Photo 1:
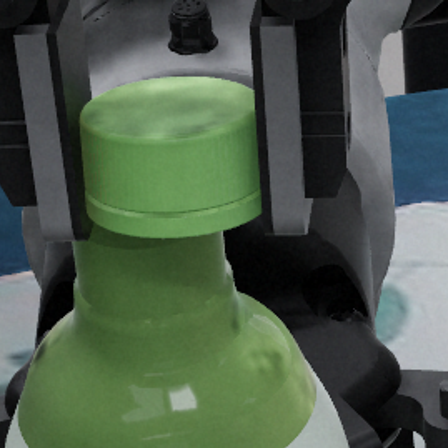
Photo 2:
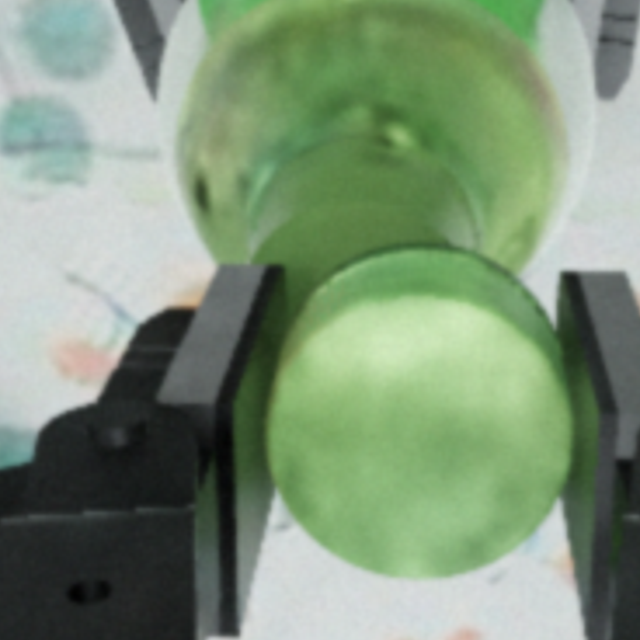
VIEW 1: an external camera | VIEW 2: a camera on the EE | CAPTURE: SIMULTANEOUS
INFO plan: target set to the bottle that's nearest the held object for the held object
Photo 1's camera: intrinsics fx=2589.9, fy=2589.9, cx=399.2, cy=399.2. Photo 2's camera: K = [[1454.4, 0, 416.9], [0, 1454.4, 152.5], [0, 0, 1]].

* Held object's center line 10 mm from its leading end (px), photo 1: x=174, y=145
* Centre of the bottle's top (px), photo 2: x=357, y=307
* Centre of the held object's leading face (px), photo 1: x=179, y=202
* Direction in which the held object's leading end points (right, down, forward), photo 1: [0.04, 0.89, 0.44]
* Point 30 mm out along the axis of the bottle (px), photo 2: x=338, y=470
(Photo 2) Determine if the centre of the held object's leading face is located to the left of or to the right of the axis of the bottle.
Right
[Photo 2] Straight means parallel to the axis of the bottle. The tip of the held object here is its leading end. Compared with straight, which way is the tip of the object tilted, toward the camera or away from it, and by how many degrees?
Away from the camera, 10°
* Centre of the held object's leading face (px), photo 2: x=421, y=378
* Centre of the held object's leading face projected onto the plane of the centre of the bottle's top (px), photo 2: x=421, y=356
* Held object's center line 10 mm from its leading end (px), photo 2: x=420, y=414
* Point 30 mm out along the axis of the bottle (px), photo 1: x=123, y=47
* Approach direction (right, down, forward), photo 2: [0.02, -0.38, 0.92]
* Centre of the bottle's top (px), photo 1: x=144, y=207
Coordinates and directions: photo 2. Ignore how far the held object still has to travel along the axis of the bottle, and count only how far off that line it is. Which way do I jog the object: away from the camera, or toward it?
toward
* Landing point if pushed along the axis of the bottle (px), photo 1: x=182, y=225
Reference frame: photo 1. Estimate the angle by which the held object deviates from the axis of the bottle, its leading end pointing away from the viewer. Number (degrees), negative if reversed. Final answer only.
-10
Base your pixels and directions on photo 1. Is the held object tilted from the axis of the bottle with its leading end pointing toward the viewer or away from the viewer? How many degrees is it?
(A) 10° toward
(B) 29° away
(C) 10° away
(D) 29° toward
A
